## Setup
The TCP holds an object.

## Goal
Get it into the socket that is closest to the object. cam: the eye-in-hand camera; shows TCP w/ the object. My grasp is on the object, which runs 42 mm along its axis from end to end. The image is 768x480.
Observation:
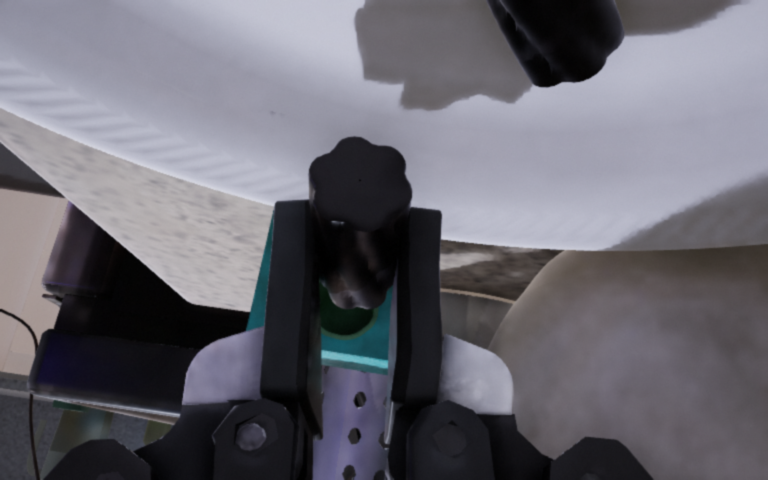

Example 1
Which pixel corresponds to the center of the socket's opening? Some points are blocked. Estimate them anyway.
(342, 303)
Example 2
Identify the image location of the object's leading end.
(357, 276)
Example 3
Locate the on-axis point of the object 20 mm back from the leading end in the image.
(355, 238)
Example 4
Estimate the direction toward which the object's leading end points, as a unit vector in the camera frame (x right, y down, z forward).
[-0.03, 0.40, 0.92]
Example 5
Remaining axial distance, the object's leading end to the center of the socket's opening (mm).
Hard to tell when looking along the axis: about 33 to 51 mm. A side view would help.
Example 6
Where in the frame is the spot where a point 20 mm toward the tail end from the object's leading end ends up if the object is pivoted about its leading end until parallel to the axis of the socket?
(354, 245)
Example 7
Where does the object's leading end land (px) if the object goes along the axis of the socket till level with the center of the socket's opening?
(359, 317)
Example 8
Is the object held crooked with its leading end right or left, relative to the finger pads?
Right
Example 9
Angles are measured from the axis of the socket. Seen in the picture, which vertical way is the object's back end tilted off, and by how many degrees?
Up, 4°
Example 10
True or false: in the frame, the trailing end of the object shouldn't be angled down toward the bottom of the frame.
False
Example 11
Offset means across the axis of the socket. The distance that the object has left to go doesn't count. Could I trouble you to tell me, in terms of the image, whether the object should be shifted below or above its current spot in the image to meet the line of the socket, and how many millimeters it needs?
Above, 3.8 mm
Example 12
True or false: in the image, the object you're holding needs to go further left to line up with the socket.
True
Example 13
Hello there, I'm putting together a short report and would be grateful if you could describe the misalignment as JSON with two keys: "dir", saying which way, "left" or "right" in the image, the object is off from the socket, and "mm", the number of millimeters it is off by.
{"dir": "right", "mm": 4.5}
